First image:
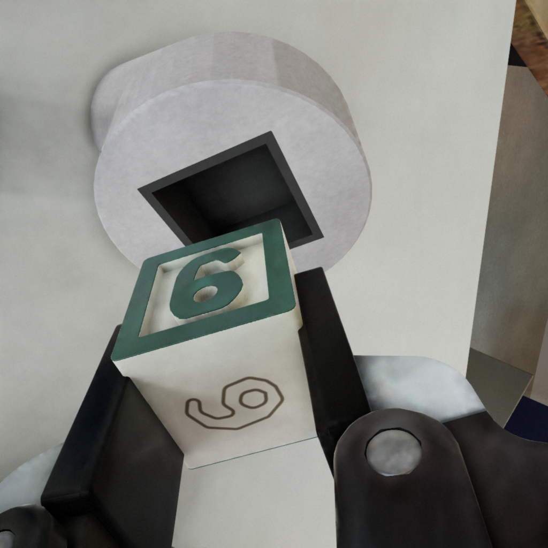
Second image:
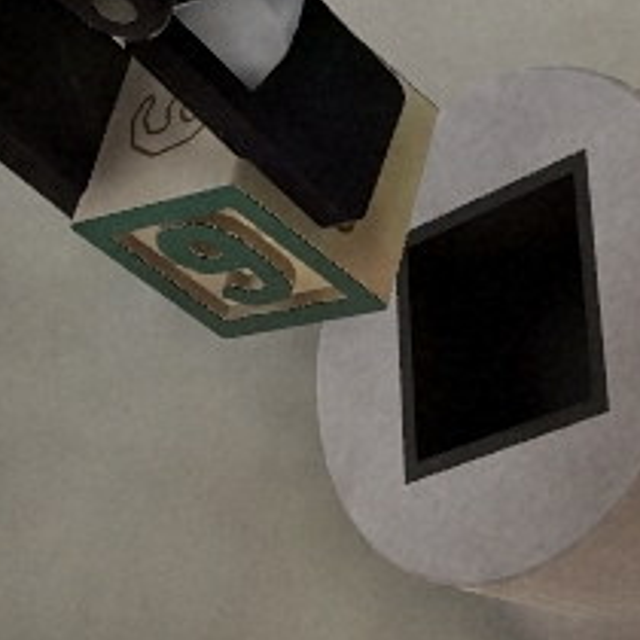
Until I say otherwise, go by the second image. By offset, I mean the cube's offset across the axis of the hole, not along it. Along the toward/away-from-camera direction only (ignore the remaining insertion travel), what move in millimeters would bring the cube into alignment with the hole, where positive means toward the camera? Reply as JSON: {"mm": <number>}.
{"mm": 1.0}

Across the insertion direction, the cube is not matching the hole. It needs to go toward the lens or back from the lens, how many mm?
Toward the lens, 1.0 mm.

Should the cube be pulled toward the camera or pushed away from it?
pulled

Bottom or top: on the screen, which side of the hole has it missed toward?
top

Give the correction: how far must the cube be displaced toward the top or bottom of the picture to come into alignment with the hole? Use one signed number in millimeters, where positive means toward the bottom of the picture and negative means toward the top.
+4.4 mm

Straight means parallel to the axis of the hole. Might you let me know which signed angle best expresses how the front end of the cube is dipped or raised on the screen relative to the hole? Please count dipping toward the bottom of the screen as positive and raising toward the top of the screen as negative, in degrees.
+15°

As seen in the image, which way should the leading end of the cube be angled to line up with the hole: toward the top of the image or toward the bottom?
top

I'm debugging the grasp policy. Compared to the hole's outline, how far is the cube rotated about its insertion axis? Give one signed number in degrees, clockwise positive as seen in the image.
8°
